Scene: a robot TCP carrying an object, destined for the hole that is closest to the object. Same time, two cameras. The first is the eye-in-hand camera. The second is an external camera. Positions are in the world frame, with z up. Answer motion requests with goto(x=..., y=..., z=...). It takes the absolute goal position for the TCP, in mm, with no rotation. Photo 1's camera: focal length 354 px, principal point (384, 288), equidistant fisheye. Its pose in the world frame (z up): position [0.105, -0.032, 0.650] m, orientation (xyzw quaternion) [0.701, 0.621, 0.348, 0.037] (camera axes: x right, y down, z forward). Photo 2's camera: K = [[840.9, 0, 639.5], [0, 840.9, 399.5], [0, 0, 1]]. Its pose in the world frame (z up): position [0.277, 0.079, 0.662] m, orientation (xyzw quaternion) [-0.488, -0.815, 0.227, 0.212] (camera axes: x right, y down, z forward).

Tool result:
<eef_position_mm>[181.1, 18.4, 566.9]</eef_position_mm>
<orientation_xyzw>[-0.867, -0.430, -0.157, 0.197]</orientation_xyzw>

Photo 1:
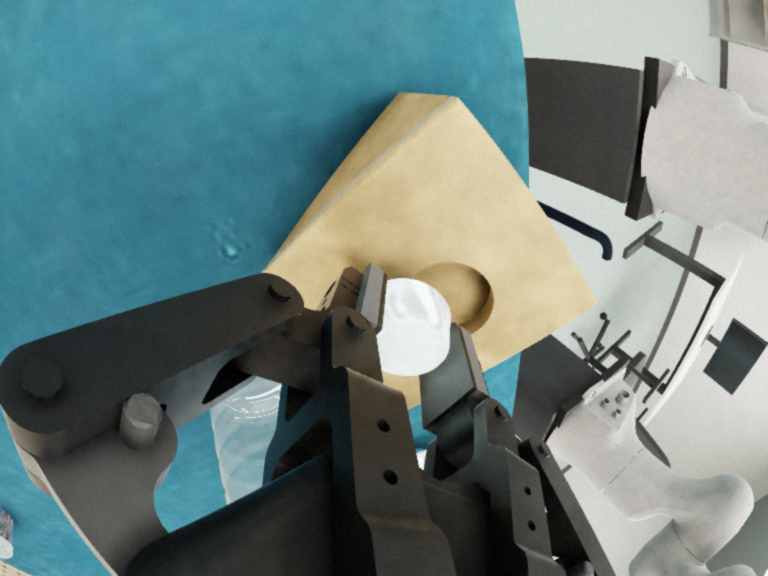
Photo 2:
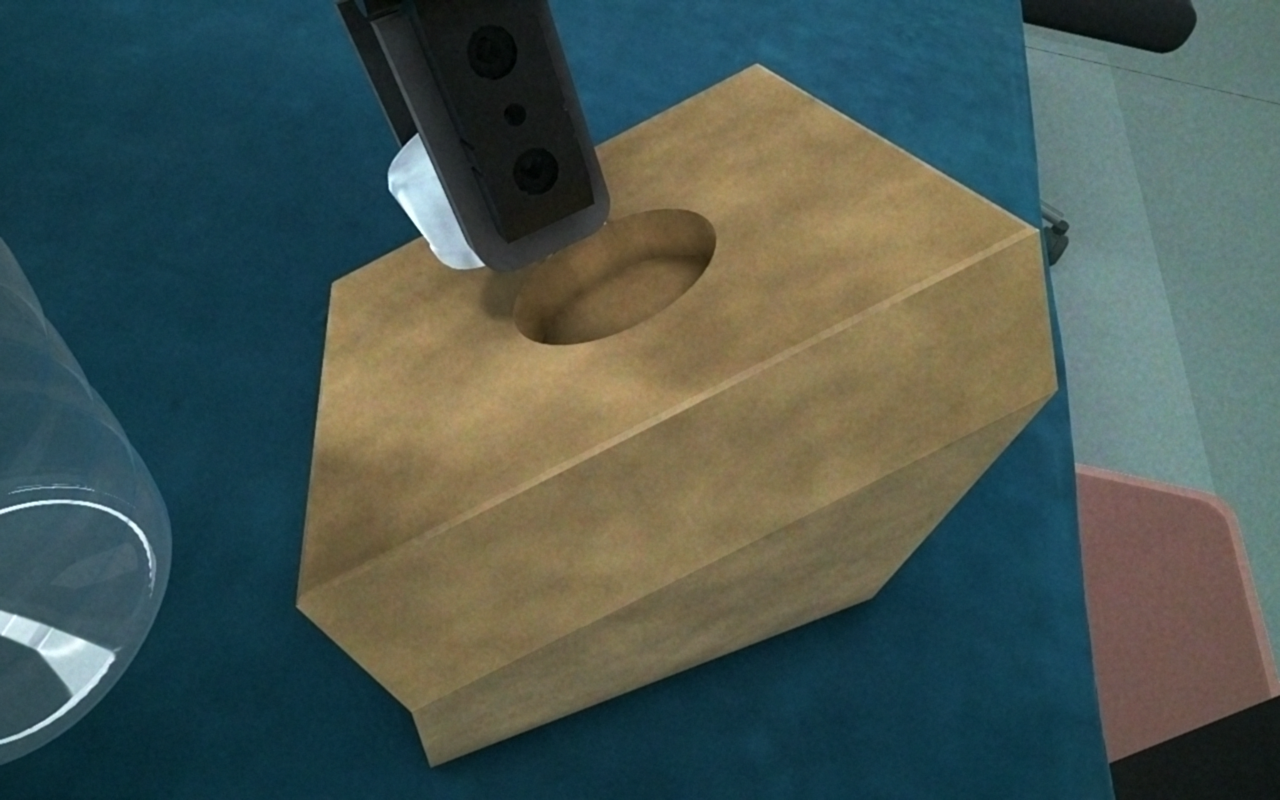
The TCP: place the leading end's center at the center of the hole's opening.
goto(x=183.8, y=38.3, z=564.8)

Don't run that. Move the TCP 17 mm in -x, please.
goto(x=164.1, y=18.4, z=566.9)
